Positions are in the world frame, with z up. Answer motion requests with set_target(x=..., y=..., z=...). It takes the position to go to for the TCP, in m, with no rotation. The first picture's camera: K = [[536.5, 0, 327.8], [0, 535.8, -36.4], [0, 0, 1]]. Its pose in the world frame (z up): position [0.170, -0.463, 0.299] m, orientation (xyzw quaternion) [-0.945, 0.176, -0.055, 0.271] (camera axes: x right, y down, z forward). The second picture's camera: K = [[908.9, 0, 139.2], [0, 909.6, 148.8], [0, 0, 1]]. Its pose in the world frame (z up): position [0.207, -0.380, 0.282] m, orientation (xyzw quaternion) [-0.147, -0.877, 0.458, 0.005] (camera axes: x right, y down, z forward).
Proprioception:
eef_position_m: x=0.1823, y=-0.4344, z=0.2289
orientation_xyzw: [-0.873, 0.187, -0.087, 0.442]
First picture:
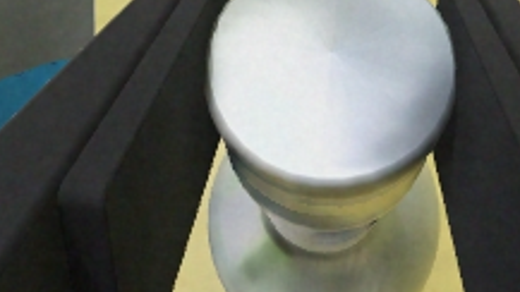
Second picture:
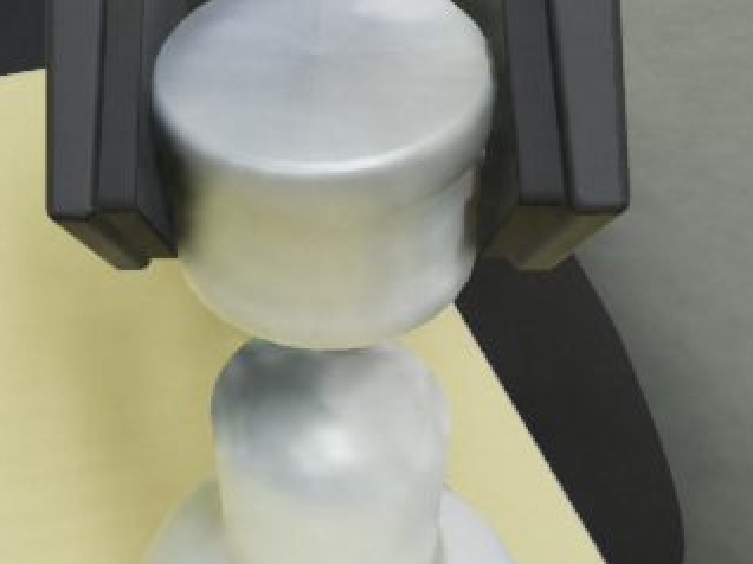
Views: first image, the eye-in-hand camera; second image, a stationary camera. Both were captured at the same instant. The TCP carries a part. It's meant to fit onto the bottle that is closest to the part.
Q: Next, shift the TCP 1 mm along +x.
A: set_target(x=0.1833, y=-0.4344, z=0.2289)

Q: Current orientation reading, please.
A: [-0.873, 0.187, -0.087, 0.442]
